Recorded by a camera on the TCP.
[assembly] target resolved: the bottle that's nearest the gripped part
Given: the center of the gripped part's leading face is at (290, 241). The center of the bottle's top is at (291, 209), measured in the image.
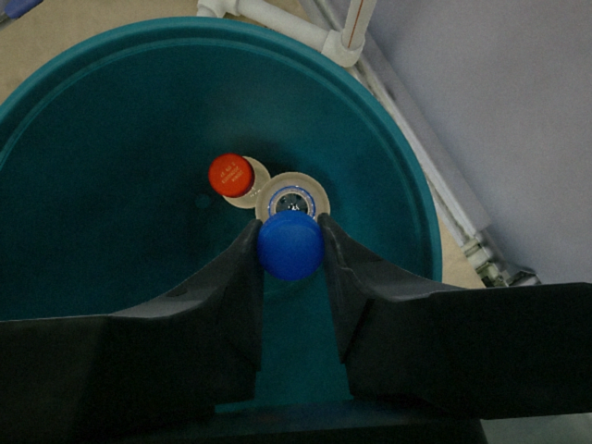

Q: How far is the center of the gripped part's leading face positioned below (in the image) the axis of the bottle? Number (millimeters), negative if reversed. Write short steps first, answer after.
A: Leading end at (290, 241), bottle at (291, 209)
Gap along the axis ≈ 39.5 mm
Pushed straight on, it lands at (291, 234)
Its miss has a component of 25.2 px toward the bottom of the picture
Scale that way ≈ 1.64 px/mm
Offset = 25.2 / 1.64 = 15.4 mm
Answer: 15.4
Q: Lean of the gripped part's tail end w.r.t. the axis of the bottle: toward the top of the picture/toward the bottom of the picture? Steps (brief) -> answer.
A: Leading end at (290, 241)
10 mm back along its center line: (291, 248)
If it were straight, that would be at (290, 243)
The difference has a component of 5.3 px toward the bottom of the picture
At about 2.27 px/mm, that's 5.3 / 2.27 = 2.3 mm
Its tail end leans asin(2.3 / 10) = 13° that way, so its leading end points toward the top of the picture
Answer: down
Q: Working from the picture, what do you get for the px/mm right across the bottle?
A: 1.6
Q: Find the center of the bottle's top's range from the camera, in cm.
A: 17.4 cm
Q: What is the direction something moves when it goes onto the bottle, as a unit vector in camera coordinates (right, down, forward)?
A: [0.00, -0.04, 1.00]
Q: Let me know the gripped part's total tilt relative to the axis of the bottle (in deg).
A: 14
